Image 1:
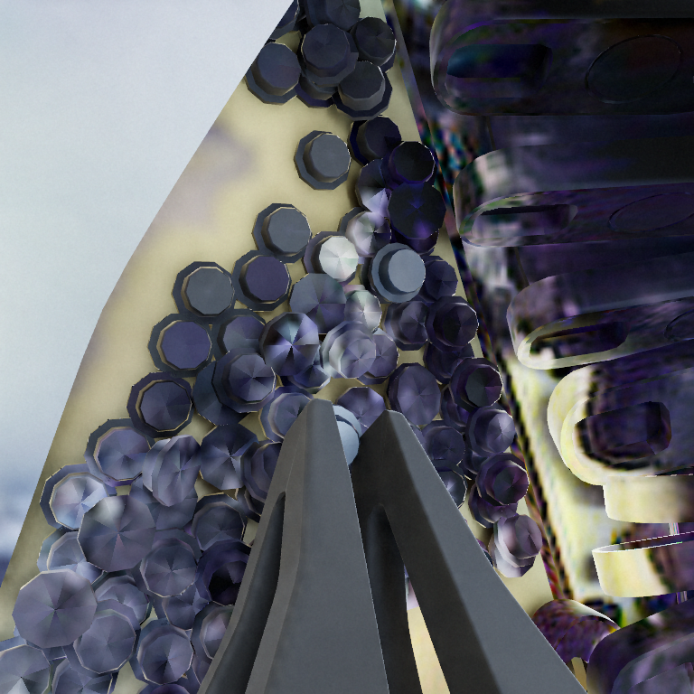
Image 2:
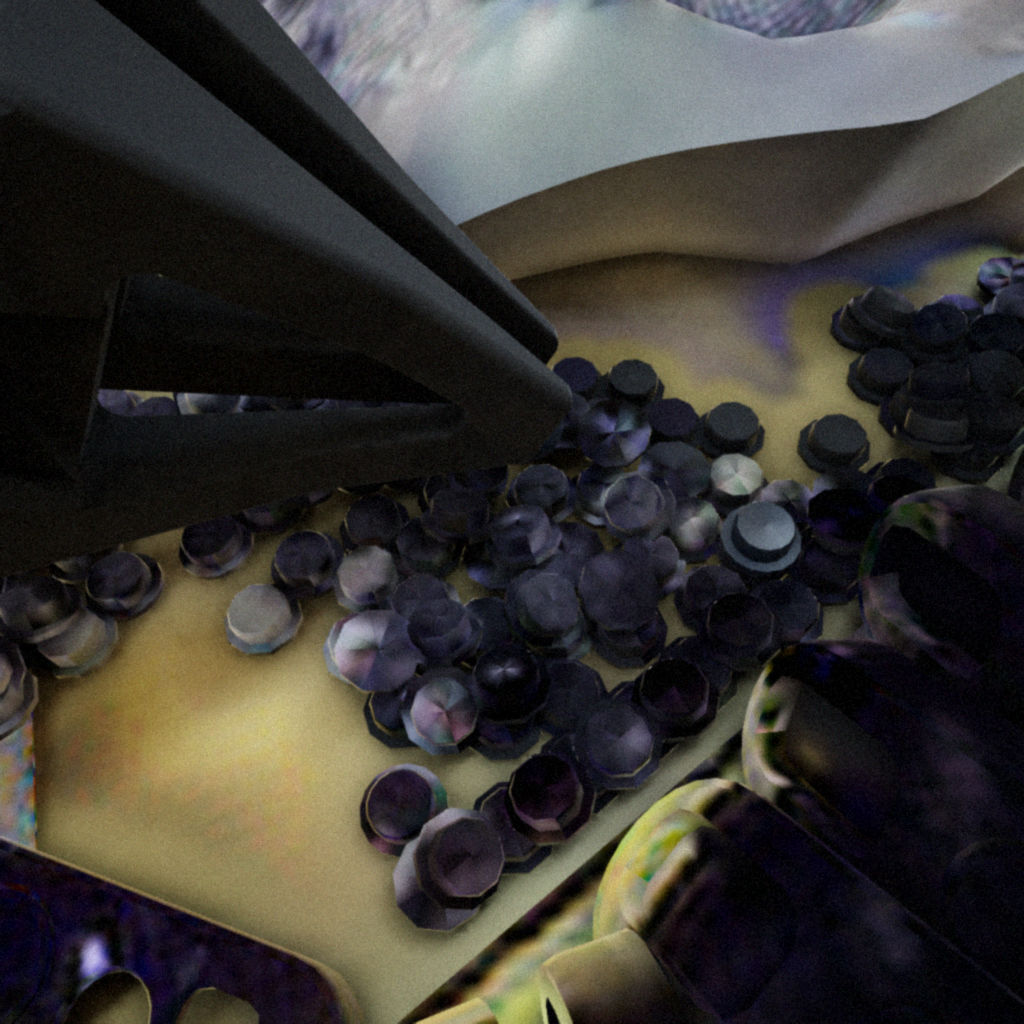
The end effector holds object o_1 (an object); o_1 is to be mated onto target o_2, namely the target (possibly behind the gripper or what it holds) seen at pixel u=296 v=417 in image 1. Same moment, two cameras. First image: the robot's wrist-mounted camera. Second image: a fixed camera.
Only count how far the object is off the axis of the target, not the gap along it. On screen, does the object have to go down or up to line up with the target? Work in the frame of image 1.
Up

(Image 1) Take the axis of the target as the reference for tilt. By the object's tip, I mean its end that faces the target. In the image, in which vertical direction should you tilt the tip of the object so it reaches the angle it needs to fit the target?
Down

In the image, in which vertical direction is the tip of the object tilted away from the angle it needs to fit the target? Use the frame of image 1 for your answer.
Up

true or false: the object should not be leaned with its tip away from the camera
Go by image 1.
true

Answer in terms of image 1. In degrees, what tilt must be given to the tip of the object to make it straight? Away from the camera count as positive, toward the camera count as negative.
-4°

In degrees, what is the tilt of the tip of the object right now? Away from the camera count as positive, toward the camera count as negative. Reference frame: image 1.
+4°
